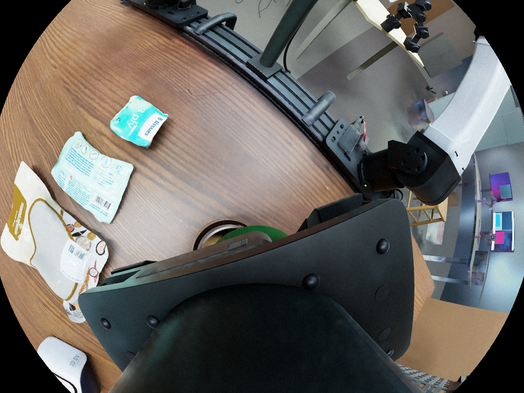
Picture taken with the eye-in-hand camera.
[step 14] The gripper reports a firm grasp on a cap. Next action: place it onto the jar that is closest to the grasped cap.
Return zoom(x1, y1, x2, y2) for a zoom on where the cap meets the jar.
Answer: zoom(150, 200, 310, 360)
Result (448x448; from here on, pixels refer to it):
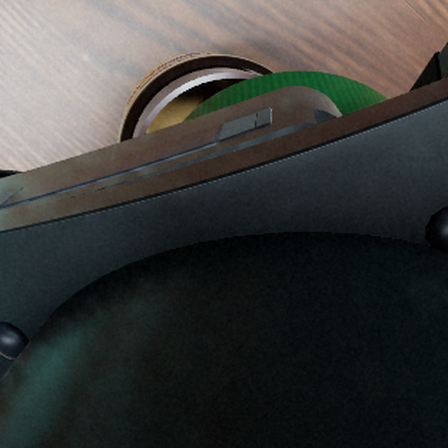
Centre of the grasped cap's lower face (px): x=293, y=192
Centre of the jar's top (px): x=233, y=173
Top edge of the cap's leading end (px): x=299, y=70
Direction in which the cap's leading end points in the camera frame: [-0.15, -0.25, 0.96]
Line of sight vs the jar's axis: 18 deg
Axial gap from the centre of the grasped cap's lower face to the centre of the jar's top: 23 mm
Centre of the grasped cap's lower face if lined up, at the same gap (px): x=251, y=196
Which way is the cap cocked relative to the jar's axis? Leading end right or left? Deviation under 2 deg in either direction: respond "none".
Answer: Right
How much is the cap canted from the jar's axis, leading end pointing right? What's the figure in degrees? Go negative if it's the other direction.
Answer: 10
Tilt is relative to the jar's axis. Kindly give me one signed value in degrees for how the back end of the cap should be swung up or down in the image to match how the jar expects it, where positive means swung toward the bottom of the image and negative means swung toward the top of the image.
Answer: -20°
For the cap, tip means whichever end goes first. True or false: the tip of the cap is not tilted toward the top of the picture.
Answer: False
